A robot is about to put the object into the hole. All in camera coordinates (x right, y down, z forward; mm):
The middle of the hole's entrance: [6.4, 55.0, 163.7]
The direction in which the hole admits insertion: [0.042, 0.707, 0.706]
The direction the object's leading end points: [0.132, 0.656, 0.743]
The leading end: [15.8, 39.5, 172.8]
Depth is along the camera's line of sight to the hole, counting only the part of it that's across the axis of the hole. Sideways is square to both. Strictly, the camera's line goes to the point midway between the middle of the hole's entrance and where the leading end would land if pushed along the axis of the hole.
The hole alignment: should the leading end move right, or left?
left

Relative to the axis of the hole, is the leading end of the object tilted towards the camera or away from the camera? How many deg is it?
4° away

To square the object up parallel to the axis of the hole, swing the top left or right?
right

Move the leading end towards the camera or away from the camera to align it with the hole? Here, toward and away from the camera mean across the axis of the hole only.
towards
